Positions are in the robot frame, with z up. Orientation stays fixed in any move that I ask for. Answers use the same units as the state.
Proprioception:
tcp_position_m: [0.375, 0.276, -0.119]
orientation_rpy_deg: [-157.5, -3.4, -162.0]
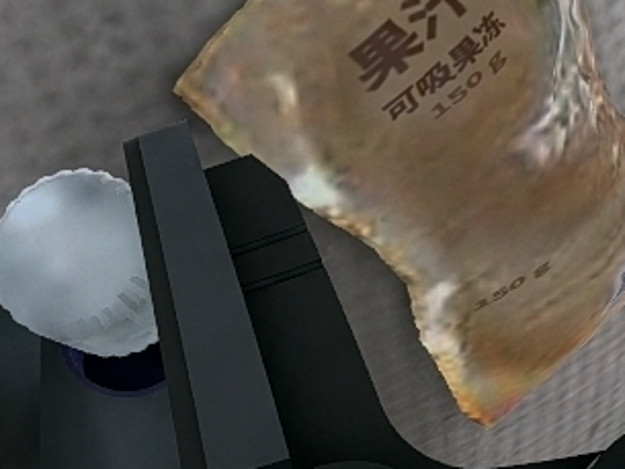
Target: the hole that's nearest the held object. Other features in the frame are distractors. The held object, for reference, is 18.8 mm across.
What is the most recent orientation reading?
[-157.5, -3.4, -162.0]
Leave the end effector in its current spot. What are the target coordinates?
[0.375, 0.276, -0.119]
